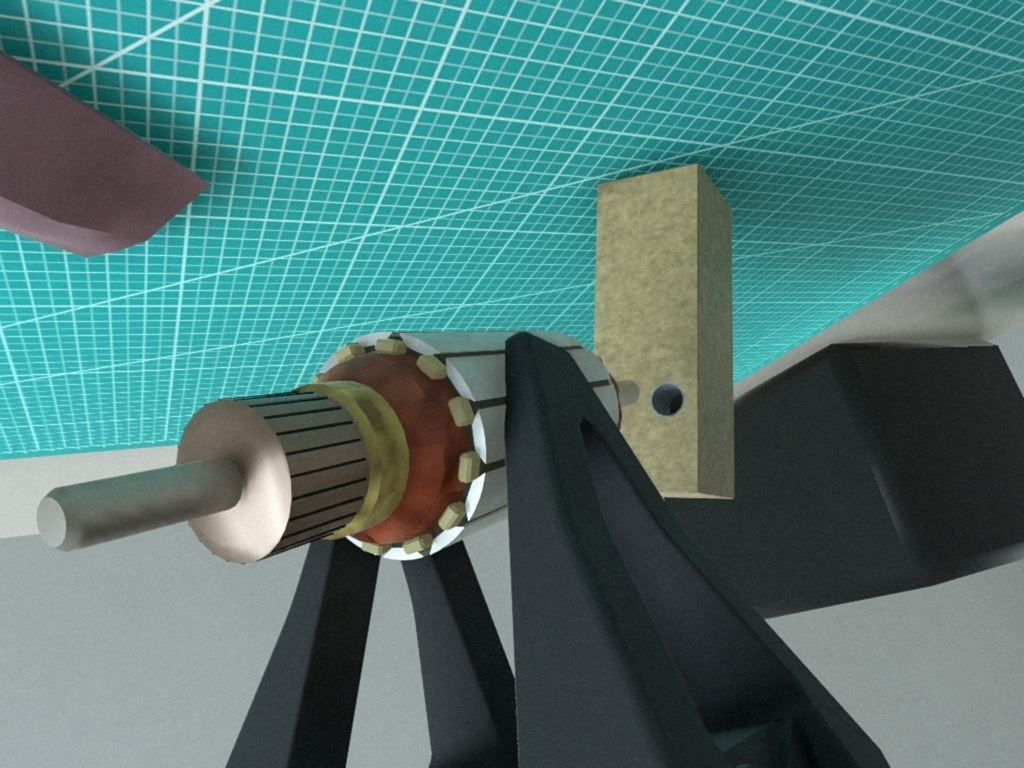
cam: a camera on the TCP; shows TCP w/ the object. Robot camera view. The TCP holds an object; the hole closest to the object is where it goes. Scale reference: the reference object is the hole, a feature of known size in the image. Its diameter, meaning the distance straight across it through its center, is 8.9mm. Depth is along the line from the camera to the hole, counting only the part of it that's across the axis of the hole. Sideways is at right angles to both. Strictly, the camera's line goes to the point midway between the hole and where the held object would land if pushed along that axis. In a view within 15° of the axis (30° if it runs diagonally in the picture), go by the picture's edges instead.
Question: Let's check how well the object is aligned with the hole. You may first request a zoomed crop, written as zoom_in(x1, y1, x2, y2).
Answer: zoom_in(580, 330, 720, 470)
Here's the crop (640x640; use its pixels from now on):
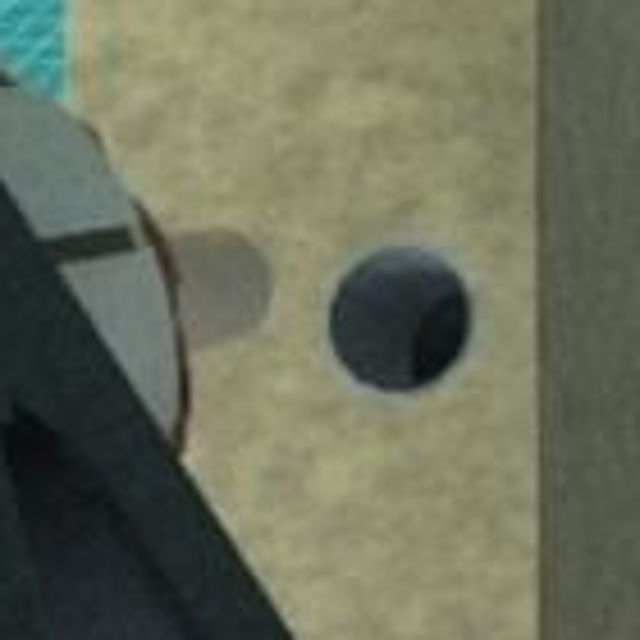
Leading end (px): [220, 284]
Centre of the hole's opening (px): [398, 319]
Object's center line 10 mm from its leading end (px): [155, 299]
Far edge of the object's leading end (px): [167, 262]
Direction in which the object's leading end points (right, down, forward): [0.48, -0.07, 0.88]
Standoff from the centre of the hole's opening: 23.2 mm
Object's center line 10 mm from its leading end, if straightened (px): [148, 254]
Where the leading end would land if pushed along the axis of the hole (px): [365, 346]
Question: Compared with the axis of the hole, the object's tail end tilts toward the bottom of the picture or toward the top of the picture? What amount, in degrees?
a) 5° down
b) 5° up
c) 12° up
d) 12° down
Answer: d
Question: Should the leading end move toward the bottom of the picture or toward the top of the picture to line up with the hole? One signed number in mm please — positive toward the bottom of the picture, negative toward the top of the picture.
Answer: -2.3
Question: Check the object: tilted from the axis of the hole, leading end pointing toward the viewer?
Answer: No
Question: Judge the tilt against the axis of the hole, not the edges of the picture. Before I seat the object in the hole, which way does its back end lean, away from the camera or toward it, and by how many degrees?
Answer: Toward the camera, by 8 degrees.
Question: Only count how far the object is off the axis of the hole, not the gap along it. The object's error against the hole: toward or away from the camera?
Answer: Away
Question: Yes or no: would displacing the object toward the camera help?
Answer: Yes
